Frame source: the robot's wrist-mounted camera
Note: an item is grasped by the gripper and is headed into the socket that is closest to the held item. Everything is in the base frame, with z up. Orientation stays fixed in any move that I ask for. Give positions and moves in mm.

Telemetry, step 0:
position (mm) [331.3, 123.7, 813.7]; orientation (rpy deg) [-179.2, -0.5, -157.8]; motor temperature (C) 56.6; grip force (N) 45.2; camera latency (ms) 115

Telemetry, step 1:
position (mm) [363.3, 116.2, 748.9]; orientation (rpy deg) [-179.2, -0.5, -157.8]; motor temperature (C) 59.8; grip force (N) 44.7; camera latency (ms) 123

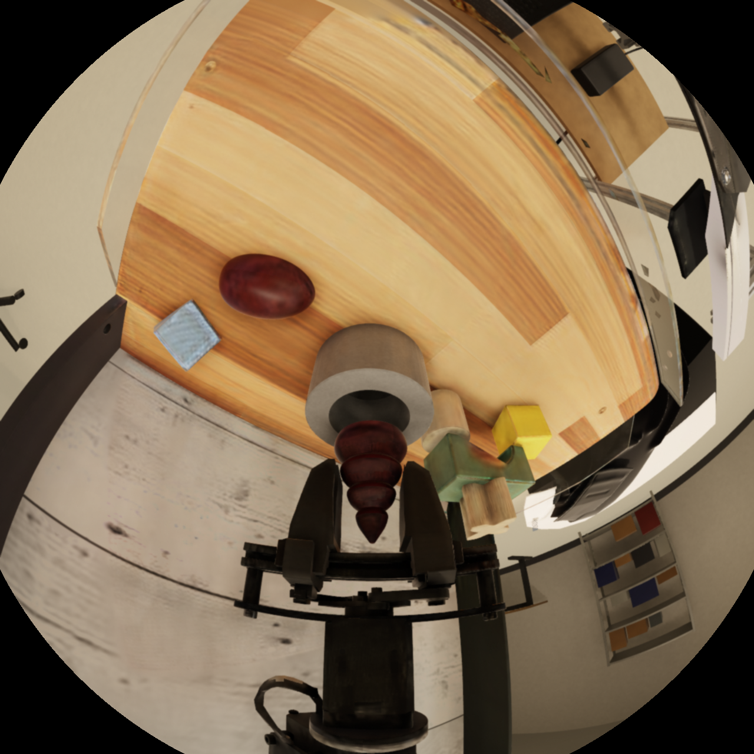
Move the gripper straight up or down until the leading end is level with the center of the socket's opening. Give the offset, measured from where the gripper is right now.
[0.0, 0.0, -4.6]

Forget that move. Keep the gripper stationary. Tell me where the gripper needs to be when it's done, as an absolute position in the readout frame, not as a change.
[363.3, 116.2, 748.9]
